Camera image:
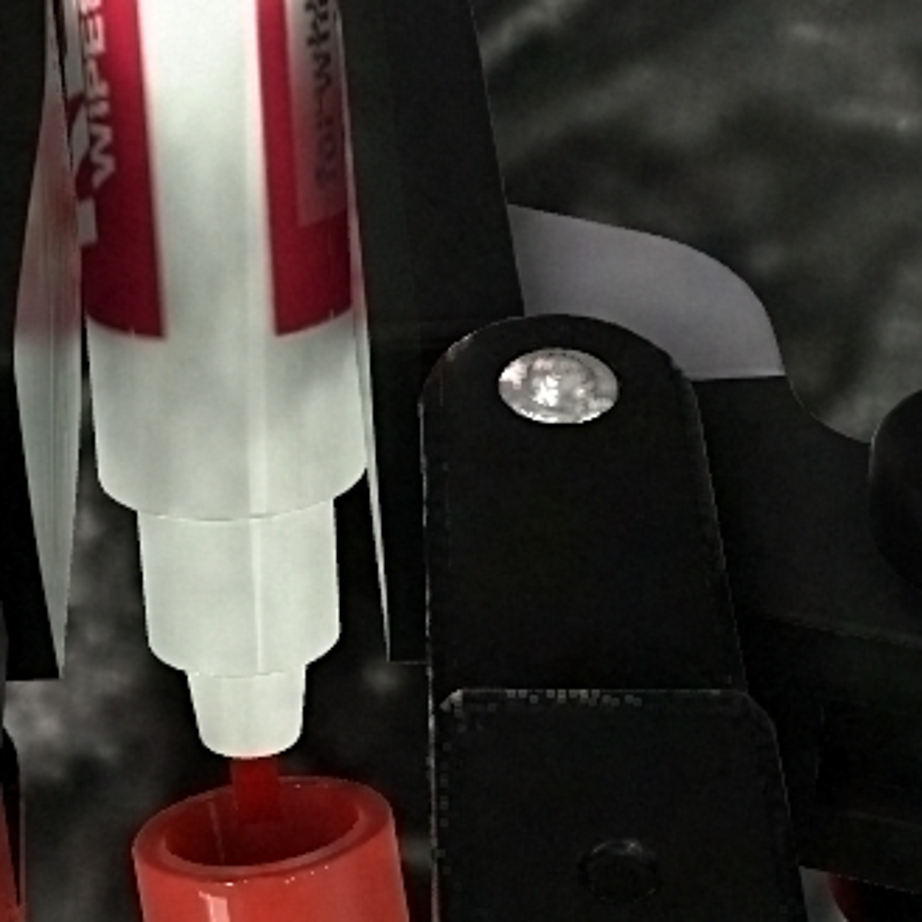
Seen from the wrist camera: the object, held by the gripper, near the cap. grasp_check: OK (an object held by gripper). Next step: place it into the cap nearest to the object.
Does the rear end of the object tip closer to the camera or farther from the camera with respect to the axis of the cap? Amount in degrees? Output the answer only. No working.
closer, 7°

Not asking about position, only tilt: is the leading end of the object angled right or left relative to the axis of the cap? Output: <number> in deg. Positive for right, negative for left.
-5

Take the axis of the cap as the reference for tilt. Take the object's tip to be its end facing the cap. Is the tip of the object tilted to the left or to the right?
The tip is tilted to the left.
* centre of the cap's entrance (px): (261, 825)
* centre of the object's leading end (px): (257, 813)
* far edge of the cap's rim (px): (255, 789)
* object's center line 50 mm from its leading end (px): (205, 54)
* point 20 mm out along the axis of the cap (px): (213, 528)
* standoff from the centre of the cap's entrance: 1.5 mm
